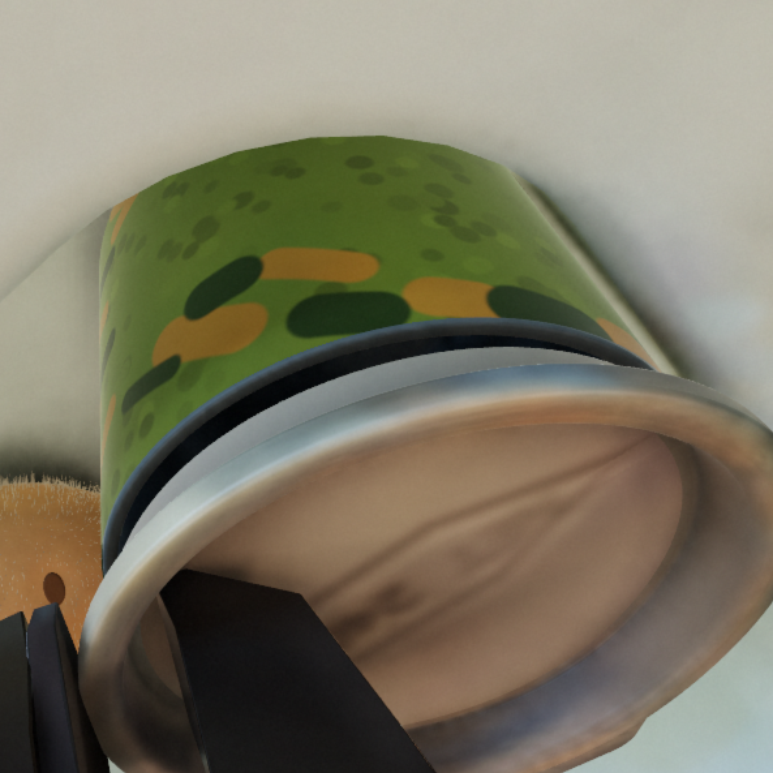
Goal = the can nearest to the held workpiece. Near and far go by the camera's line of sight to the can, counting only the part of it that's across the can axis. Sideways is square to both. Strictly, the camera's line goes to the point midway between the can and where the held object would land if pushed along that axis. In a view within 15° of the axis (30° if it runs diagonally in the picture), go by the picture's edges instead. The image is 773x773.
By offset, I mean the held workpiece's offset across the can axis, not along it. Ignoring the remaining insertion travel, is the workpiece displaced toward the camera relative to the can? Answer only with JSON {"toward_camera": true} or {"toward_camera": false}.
{"toward_camera": true}
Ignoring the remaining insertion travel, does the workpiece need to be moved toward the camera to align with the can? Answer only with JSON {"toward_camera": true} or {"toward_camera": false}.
{"toward_camera": false}
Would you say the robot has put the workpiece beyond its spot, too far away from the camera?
No
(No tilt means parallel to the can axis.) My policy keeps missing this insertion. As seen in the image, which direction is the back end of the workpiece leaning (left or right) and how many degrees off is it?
Right, 4 degrees
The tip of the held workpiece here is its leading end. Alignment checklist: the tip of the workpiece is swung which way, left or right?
left
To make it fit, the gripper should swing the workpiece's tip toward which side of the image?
Right
